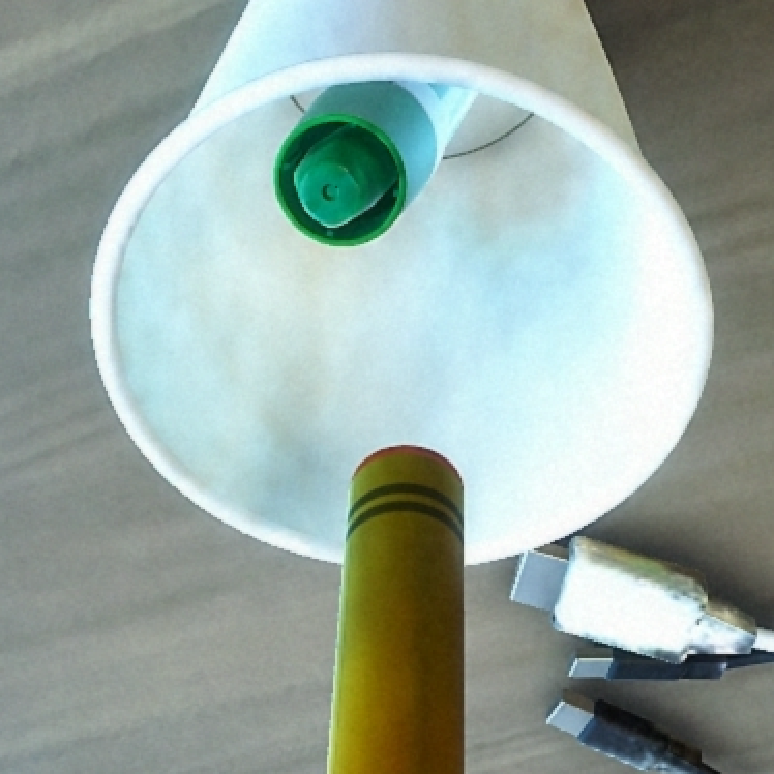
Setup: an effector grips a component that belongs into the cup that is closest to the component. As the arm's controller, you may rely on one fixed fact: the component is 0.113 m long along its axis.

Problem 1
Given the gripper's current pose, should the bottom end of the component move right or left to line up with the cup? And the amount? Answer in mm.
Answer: left, 2.0 mm

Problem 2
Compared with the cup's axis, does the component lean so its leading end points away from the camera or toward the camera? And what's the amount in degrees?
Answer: away, 1°

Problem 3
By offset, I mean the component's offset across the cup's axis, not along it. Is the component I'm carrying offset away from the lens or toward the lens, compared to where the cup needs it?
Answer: It's offset away from the lens.

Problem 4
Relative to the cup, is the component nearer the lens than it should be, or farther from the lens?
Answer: Farther

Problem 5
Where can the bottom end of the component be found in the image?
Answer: [406, 487]

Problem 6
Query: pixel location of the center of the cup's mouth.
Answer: [398, 342]

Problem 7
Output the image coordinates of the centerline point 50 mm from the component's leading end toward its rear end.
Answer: [396, 758]

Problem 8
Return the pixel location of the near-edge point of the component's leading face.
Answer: [408, 442]

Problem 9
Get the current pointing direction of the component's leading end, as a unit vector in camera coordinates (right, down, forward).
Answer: [0.02, -0.61, 0.79]

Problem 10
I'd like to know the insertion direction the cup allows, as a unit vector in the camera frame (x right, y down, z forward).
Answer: [0.02, -0.62, 0.78]

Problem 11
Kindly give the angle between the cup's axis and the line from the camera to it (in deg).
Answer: 36°

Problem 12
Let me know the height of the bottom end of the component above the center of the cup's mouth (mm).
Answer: 18.0 mm

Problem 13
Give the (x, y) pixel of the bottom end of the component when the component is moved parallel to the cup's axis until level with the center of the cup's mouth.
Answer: [409, 407]

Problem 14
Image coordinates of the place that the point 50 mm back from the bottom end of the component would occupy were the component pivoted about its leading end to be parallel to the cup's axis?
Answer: [396, 763]
